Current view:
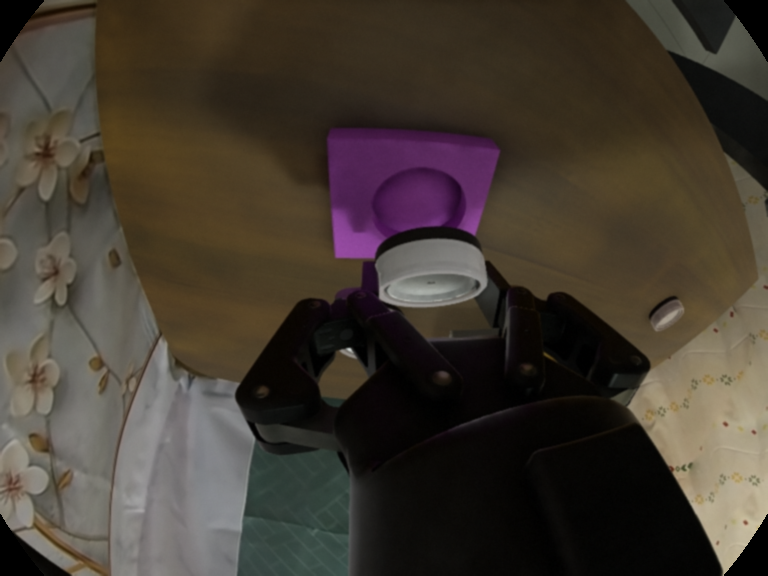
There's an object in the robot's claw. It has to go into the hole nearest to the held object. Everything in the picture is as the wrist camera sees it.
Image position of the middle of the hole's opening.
(419, 209)

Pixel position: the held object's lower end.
(428, 252)

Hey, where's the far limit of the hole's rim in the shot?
(426, 244)

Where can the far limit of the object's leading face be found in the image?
(433, 271)

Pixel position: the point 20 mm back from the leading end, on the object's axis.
(431, 286)

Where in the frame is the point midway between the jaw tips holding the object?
(425, 273)

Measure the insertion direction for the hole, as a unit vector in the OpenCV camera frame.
[-0.03, -0.76, 0.65]

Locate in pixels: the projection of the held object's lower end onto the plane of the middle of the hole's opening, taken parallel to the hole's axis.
(420, 213)

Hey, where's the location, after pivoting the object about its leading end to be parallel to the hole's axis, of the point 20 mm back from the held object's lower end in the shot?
(433, 279)

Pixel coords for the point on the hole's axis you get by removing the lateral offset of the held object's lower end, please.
(426, 249)

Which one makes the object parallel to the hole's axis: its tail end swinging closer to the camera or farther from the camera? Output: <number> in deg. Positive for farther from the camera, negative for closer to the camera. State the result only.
-20.6

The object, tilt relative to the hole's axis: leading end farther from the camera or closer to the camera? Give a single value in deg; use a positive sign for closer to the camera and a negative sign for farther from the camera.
20.6

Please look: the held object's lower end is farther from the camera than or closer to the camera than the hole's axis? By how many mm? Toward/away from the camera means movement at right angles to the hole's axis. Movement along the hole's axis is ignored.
farther, 2.7 mm

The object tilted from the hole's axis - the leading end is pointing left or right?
right

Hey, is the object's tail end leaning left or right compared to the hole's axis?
left

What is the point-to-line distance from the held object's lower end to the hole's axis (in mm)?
2.7 mm
